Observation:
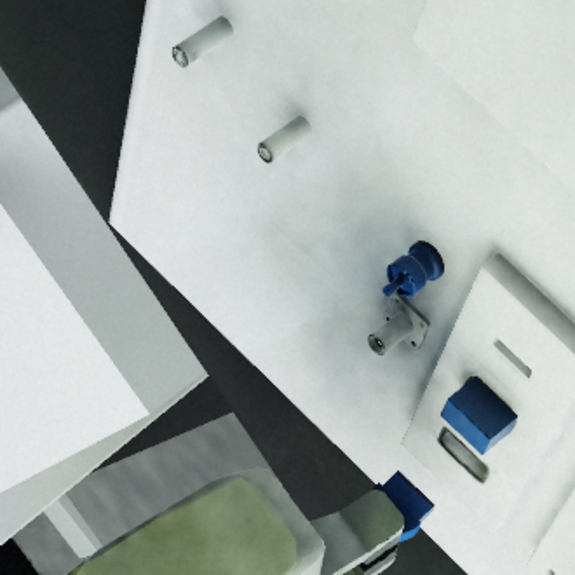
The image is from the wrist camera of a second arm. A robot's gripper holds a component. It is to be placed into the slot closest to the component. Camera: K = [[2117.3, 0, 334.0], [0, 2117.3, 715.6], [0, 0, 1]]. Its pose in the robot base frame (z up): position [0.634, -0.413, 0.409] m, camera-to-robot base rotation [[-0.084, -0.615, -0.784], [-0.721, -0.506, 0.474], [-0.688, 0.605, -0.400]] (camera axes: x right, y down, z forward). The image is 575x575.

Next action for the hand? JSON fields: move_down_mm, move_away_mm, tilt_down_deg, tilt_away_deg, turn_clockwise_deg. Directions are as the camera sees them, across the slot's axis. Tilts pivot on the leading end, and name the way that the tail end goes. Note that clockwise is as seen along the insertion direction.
{"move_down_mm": 1.3, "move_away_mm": -2.1, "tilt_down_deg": -4, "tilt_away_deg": -11, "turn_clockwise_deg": 0}
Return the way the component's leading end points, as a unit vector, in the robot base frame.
[0.19, -0.06, -0.98]
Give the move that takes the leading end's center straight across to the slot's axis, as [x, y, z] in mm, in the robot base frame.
[1.0, -2.2, 0.0]
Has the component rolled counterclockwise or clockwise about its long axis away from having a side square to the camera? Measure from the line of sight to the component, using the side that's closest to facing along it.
Counterclockwise
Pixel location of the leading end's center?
(415, 490)
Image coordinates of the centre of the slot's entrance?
(463, 455)
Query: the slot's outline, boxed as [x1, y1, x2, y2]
[440, 429, 487, 481]
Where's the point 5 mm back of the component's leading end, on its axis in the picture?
(406, 499)
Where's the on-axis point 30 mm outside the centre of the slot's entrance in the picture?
(407, 502)
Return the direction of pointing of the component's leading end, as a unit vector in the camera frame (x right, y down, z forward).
[0.70, -0.68, 0.21]
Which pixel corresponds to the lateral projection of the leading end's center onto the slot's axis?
(420, 491)
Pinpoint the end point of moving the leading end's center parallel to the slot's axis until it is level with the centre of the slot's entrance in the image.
(458, 454)
